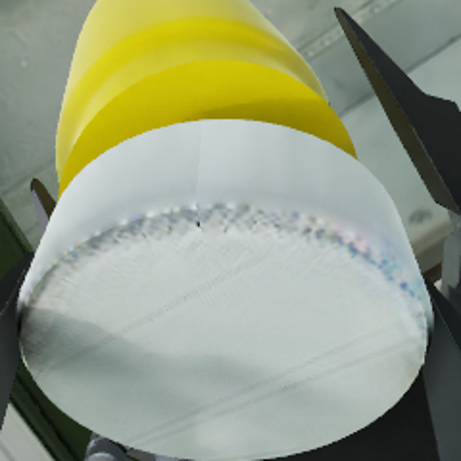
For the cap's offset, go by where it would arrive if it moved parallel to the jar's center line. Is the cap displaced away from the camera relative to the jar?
Yes
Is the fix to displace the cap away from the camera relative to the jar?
No
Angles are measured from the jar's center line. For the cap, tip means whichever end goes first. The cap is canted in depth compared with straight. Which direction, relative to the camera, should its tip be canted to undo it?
Away from the camera
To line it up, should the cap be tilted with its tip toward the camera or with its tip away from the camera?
Tilt it 12° with its tip away from the camera.
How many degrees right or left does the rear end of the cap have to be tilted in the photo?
13° right.
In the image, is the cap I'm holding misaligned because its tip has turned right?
Yes
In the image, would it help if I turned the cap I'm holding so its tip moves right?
No
